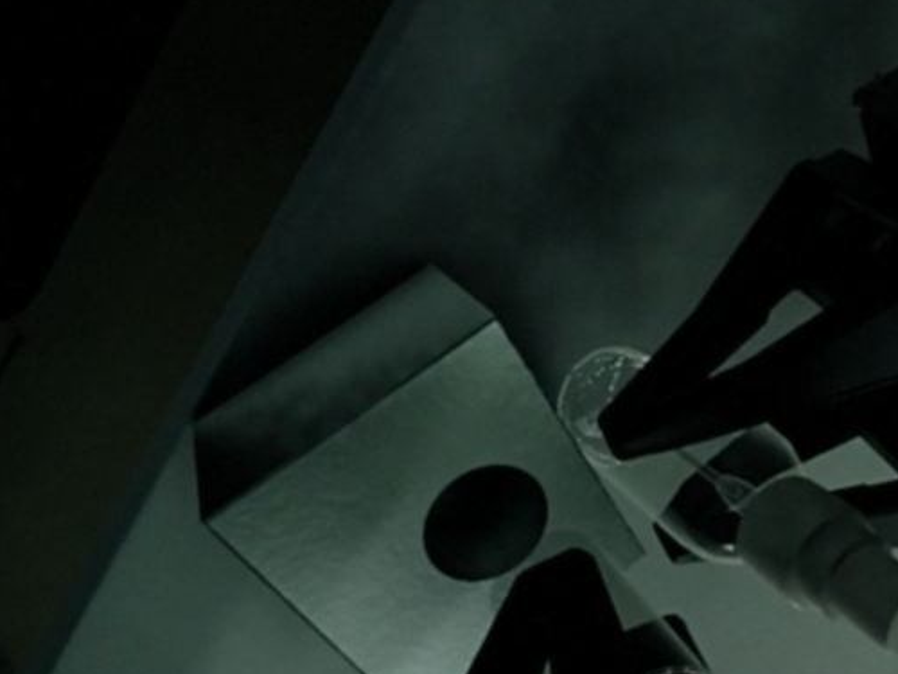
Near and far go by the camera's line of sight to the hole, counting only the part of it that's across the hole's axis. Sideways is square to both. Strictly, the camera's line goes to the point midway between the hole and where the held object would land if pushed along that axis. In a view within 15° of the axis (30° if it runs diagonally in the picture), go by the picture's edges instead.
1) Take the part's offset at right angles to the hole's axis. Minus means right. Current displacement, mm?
-3.0 mm
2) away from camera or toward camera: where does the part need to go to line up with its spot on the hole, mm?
toward camera, 3.0 mm
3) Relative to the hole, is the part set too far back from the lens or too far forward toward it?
Too far back from the lens, 3.0 mm.
